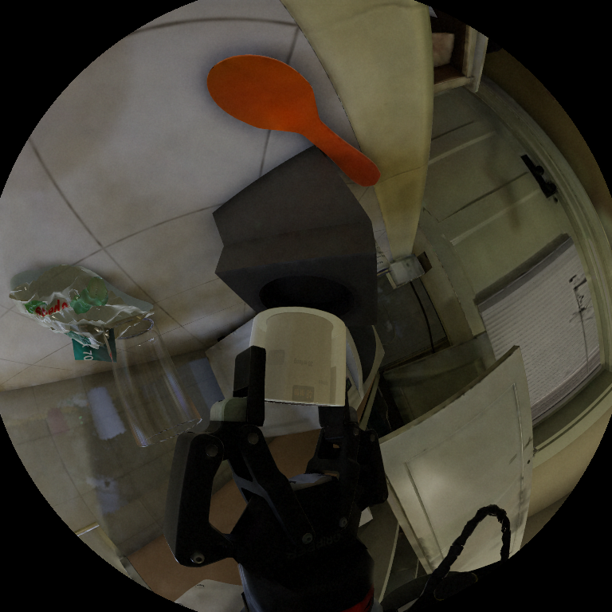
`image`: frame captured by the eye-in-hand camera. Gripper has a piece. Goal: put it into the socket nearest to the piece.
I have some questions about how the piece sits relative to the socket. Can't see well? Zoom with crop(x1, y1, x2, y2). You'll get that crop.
crop(200, 250, 400, 450)
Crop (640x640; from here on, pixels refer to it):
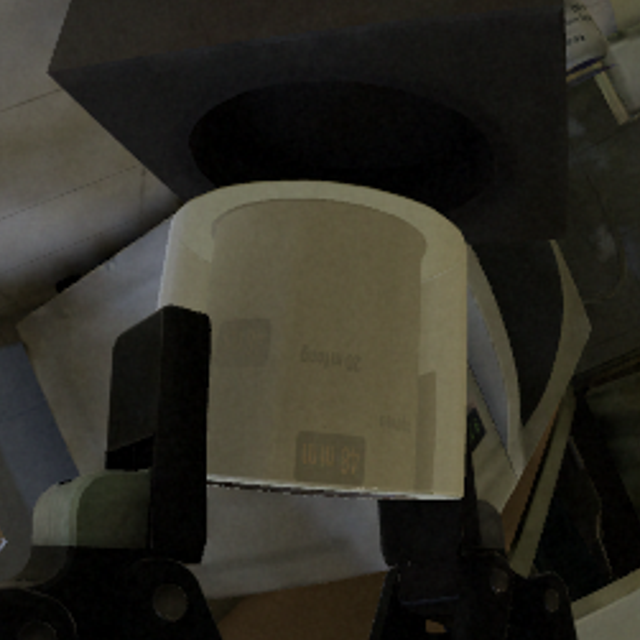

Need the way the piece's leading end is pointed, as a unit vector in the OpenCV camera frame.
[0.06, -0.89, 0.45]

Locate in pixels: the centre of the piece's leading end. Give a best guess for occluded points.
x=318, y=244

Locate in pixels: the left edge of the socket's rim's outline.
x=190, y=154

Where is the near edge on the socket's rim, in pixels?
x=351, y=80

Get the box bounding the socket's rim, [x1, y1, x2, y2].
[190, 81, 495, 225]

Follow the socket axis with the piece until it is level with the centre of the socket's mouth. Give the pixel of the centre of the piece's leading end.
x=324, y=183

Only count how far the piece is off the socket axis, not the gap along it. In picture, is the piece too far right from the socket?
No

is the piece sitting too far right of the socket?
no

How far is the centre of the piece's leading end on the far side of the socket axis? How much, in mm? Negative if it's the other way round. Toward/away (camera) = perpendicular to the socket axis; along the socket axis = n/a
8

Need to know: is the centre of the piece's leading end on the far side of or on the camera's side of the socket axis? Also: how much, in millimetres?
far side, 8 mm

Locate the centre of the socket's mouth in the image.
x=342, y=166

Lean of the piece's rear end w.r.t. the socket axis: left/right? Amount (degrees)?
0°

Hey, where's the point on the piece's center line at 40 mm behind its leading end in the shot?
x=302, y=448
